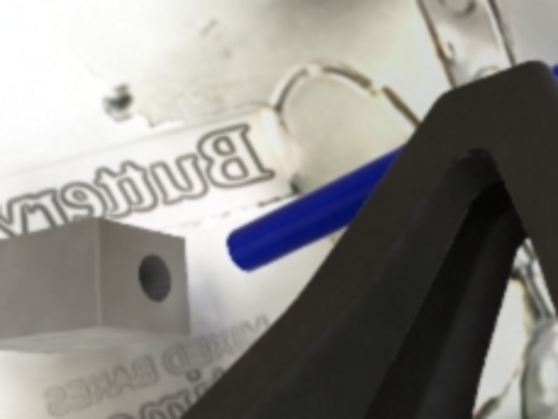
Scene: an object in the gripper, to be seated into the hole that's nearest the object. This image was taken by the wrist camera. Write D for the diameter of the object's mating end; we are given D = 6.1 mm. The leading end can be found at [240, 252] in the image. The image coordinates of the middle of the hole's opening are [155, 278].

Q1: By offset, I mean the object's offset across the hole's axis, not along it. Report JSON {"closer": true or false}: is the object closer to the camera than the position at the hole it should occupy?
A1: {"closer": true}
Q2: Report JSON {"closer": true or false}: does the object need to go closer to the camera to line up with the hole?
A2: {"closer": false}
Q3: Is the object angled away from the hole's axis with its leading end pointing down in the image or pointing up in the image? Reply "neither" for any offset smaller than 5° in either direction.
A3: down
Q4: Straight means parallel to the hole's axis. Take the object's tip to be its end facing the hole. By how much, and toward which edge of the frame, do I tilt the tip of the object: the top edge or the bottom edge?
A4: 12° toward the top edge
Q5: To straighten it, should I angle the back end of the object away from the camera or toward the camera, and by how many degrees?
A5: Toward the camera, 5 degrees
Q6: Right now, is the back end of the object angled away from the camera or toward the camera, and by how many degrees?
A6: Away from the camera, 5 degrees
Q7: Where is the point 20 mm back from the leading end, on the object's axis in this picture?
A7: [363, 192]
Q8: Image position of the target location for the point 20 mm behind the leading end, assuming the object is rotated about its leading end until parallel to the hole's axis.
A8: [367, 224]
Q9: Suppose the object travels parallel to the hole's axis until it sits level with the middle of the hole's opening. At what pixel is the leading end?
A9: [138, 272]
